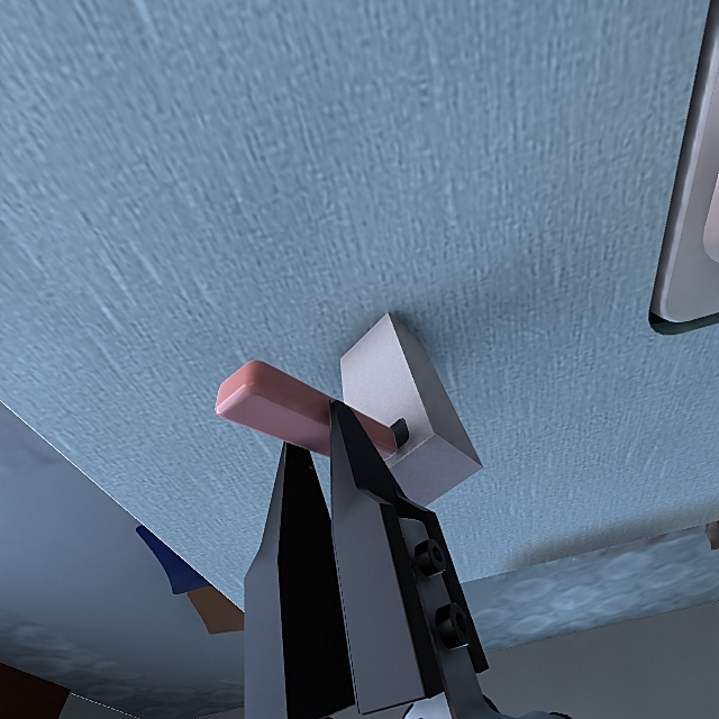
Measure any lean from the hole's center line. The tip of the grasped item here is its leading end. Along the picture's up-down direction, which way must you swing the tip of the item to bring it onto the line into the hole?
Downward
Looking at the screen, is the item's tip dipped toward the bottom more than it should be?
No
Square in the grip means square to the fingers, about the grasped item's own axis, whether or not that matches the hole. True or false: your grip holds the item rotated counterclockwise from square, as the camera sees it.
False
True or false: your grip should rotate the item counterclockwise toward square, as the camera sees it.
True
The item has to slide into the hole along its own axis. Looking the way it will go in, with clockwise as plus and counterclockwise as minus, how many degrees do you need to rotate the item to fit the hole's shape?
-11°
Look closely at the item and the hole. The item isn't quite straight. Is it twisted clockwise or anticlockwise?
clockwise
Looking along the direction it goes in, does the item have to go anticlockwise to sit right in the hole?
Yes
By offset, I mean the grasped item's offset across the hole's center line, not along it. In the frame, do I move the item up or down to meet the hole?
up
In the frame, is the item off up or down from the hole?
down
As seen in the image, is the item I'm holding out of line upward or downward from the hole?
downward
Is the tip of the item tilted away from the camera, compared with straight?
Yes
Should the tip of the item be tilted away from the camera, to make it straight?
No
